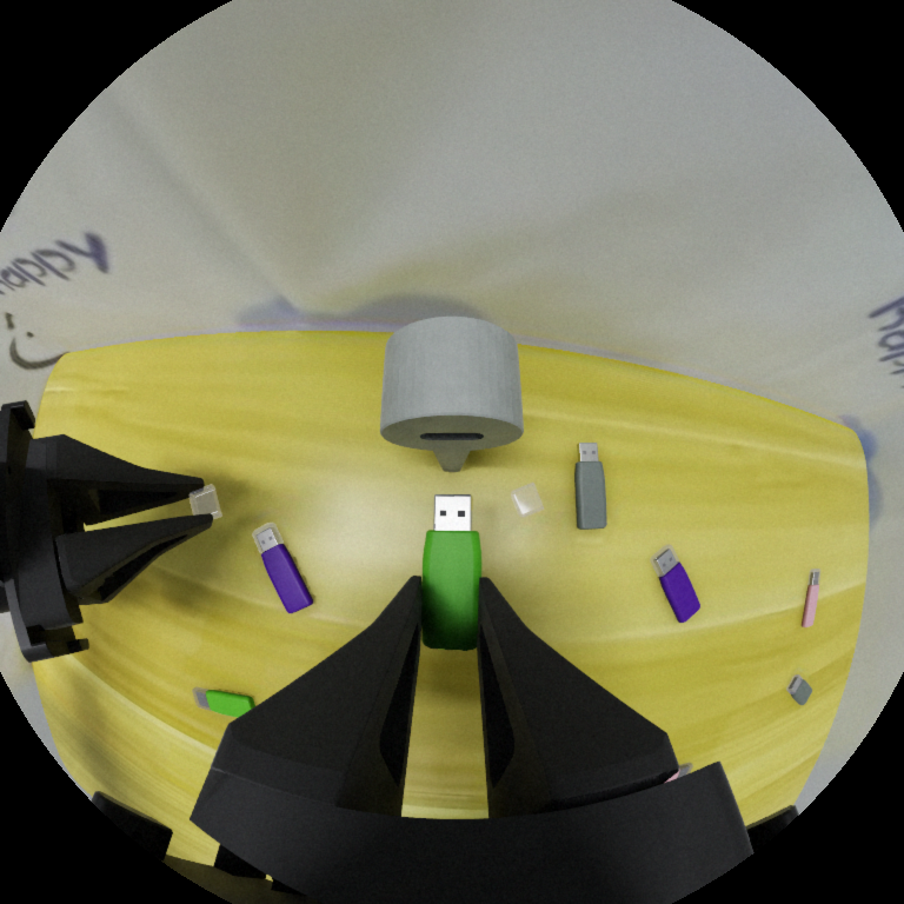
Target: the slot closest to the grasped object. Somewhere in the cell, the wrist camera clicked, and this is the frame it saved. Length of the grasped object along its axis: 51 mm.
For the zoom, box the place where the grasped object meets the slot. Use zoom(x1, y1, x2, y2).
zoom(290, 380, 650, 740)
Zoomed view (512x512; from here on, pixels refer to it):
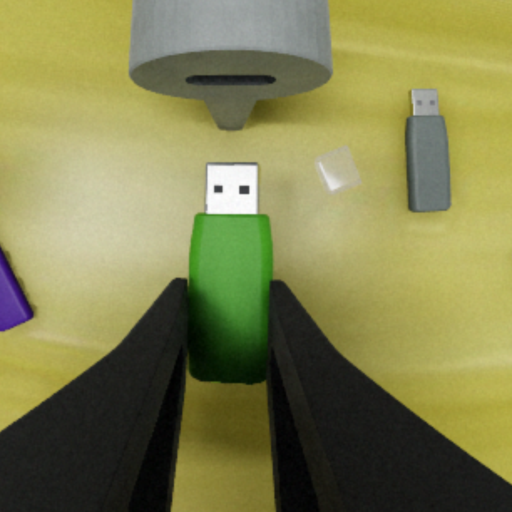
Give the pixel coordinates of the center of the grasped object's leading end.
(233, 163)
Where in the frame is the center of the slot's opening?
(230, 80)
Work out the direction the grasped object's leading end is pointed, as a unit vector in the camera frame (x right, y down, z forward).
[0.02, -0.98, 0.21]
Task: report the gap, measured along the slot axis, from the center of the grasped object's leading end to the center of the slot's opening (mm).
19
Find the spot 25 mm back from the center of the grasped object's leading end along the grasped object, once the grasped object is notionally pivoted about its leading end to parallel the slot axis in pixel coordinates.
(233, 273)
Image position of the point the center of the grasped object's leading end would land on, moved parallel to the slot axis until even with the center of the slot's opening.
(232, 80)
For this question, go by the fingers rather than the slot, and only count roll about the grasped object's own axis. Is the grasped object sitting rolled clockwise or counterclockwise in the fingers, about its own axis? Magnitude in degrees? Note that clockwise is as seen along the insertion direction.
8.6 degrees counterclockwise
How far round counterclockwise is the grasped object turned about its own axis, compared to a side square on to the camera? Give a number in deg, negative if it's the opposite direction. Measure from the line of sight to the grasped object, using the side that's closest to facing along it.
8.2
